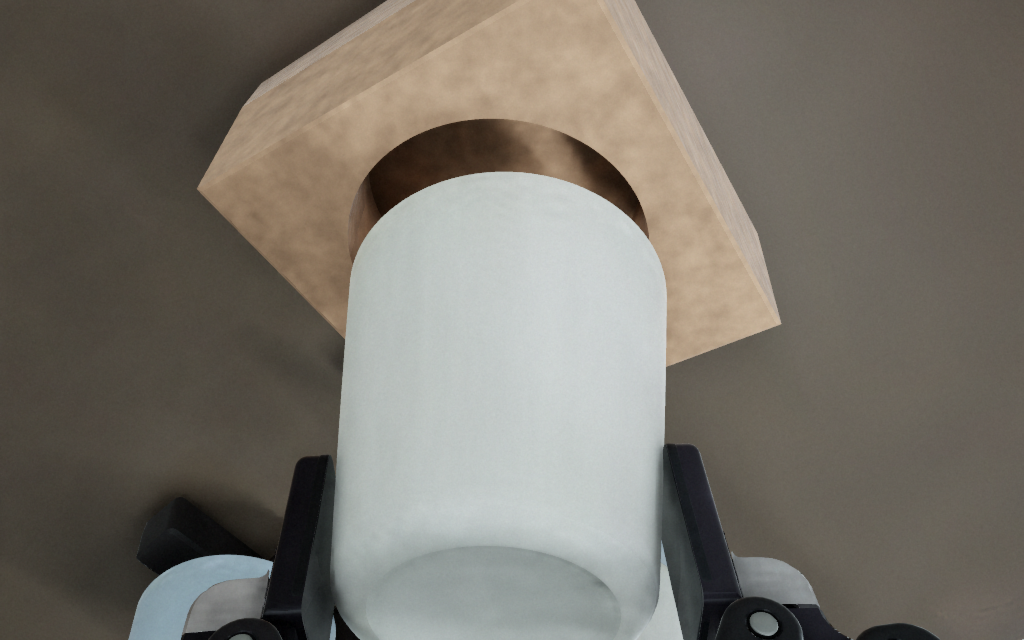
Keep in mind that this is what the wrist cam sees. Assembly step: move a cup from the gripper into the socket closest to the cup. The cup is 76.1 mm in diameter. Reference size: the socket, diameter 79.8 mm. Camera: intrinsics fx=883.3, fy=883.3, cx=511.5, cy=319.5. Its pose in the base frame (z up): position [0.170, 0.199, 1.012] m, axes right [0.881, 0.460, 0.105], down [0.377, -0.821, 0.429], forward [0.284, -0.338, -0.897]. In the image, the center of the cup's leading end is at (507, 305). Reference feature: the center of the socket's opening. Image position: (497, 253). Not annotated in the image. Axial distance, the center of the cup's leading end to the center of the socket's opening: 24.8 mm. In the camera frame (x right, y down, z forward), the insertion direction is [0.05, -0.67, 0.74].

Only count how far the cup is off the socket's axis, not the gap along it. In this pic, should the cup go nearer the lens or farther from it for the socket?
Farther
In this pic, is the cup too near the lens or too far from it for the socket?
Too near
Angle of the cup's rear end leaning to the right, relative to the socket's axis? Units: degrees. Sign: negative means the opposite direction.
+1
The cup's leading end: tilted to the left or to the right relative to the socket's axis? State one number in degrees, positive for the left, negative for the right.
+1
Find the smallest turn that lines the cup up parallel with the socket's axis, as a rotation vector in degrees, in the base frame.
[1, -1, 0]
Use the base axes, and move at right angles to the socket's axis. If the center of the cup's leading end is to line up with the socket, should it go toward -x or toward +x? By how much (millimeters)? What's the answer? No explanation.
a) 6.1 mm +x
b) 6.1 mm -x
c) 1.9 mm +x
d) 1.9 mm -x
d
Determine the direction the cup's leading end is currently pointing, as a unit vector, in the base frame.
[-0.02, 0.31, -0.95]
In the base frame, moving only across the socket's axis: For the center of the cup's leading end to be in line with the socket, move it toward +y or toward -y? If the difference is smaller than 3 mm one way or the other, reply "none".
-y
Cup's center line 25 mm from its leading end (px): (504, 379)
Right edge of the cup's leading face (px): (663, 317)
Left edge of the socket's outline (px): (347, 239)
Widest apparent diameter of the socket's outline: 302 px
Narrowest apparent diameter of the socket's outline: 239 px
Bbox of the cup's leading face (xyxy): [350, 171, 666, 411]
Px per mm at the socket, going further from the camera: 3.0
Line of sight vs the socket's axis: 38°
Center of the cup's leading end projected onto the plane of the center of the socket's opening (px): (512, 243)
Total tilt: 1°
